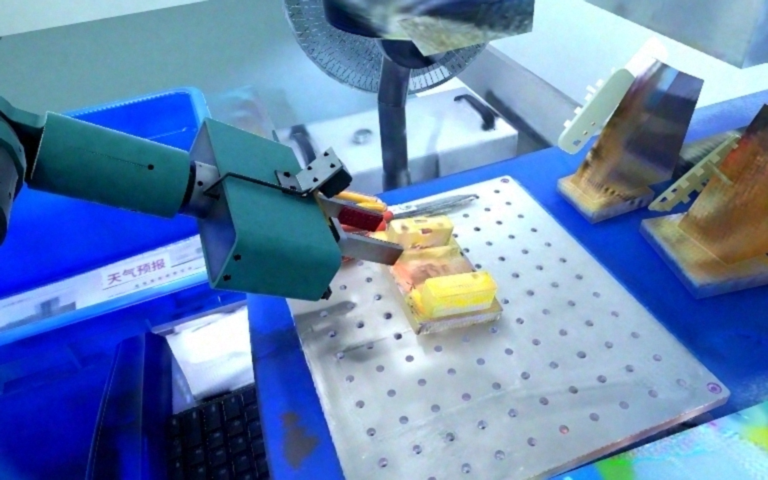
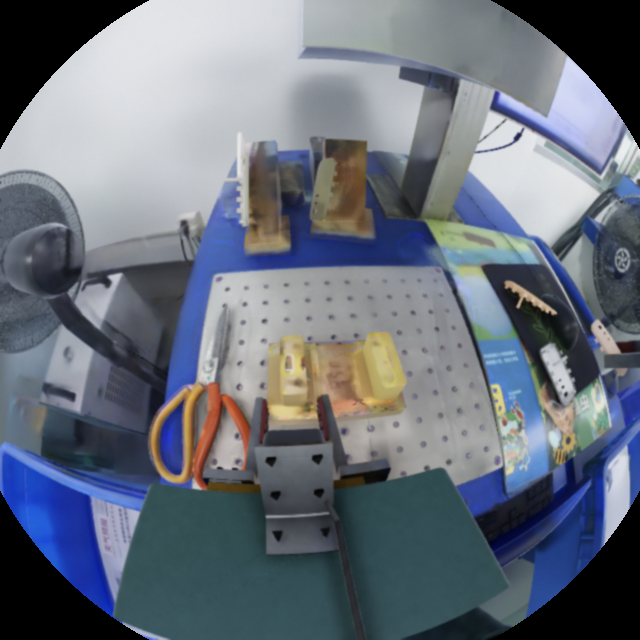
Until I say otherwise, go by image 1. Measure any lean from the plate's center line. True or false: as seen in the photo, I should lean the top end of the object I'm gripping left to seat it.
True
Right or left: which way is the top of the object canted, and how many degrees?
Right, 13 degrees
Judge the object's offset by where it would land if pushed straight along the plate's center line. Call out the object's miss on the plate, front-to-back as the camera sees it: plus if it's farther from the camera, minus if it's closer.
+9.7 mm
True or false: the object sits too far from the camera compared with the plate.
True
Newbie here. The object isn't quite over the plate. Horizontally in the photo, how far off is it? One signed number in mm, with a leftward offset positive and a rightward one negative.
+24.0 mm
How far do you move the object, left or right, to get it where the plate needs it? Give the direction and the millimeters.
24.0 mm right
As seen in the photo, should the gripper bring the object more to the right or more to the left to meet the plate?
It should bring it more to the right.
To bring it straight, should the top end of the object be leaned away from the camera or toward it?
Lean it 2 degrees toward the camera.
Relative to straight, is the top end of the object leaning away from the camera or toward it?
It leans 2 degrees away from the camera.
